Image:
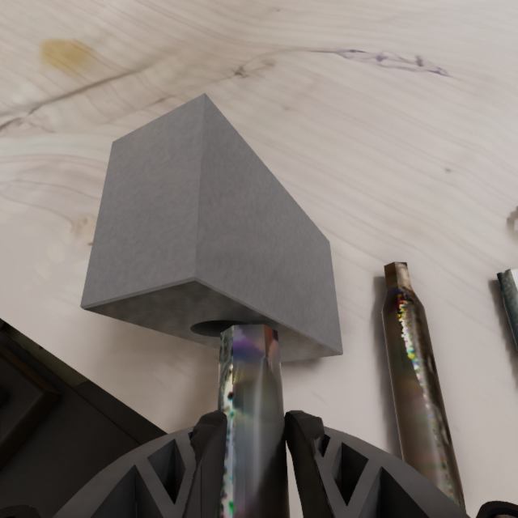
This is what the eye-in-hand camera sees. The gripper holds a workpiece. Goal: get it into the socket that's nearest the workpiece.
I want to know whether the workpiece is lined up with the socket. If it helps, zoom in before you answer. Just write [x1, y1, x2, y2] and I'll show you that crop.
[100, 228, 390, 518]
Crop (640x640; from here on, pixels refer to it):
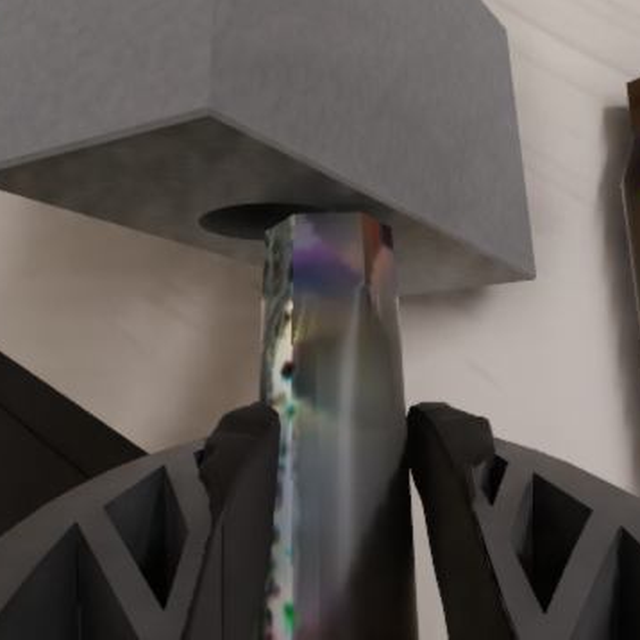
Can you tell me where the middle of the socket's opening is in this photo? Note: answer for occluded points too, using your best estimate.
(272, 223)
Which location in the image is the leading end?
(328, 229)
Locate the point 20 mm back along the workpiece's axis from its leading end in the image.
(332, 375)
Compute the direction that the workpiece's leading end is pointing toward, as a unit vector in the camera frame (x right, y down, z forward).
[-0.04, -0.89, 0.46]
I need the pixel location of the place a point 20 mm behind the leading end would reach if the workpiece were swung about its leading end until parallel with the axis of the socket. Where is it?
(330, 376)
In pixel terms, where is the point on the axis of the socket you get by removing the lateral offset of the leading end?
(272, 235)
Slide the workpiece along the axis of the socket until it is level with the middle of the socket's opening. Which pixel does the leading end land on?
(328, 217)
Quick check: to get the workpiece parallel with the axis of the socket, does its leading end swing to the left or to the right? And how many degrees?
1° right
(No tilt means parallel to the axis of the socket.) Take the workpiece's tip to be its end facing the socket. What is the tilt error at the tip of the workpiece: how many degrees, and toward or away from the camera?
2° away from the camera
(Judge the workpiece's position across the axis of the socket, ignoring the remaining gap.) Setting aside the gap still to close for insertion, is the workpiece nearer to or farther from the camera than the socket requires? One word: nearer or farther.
nearer
